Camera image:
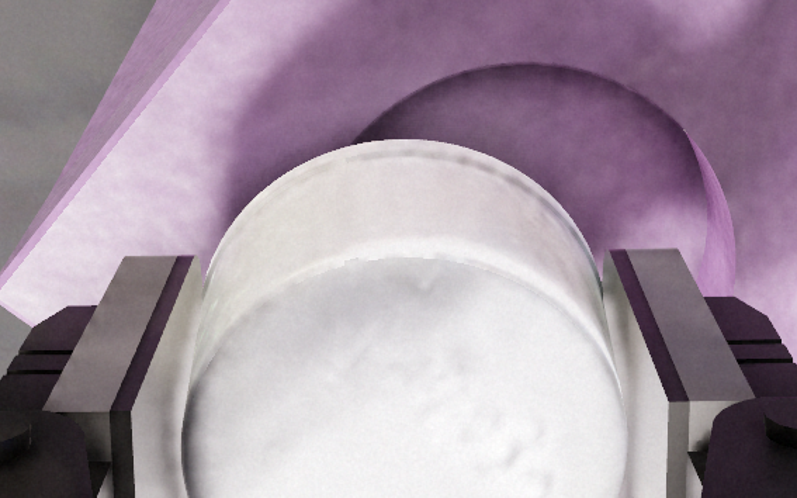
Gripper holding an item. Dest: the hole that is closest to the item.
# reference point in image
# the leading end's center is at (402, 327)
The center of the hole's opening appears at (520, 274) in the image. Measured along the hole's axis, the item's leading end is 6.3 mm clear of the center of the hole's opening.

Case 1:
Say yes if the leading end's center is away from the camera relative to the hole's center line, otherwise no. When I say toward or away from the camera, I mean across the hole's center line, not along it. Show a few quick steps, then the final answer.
Leading end at (402, 327), hole at (520, 274)
Gap along the axis ≈ 6.3 mm
Pushed straight in, it lands at (401, 303)
Its miss has a component of 10.1 px away from the camera
Scale that way ≈ 9.04 px/mm
Offset = 10.1 / 9.04 = 1.1 mm
Answer: yes
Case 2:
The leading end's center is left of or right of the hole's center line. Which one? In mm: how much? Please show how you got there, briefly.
Leading end at (402, 327), hole at (520, 274)
Gap along the axis ≈ 6.3 mm
Pushed straight in, it lands at (401, 303)
Its miss has a component of 122.0 px left
Scale that way ≈ 9.61 px/mm
Offset = 122.0 / 9.61 = 12.7 mm
Answer: left, 12.7 mm
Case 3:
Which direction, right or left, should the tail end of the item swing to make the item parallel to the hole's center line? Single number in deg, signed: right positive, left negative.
1
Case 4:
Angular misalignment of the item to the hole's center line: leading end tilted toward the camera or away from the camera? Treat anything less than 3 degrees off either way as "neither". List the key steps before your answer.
Leading end at (402, 327)
20 mm back along its center line: (405, 437)
If it were straight, that would be at (408, 417)
The difference has a component of 20.0 px away from the camera
At about 10.5 px/mm, that's 20.0 / 10.5 = 1.9 mm
Its tail end leans asin(1.9 / 20) = 5° that way, so its leading end points toward the camera
Answer: toward
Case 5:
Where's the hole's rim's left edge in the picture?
(304, 309)
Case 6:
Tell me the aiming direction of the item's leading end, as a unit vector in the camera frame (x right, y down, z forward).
[-0.04, -0.31, 0.95]
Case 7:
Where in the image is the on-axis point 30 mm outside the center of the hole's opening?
(554, 400)
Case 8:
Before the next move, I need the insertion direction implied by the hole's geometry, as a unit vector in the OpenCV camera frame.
[-0.05, -0.22, 0.97]
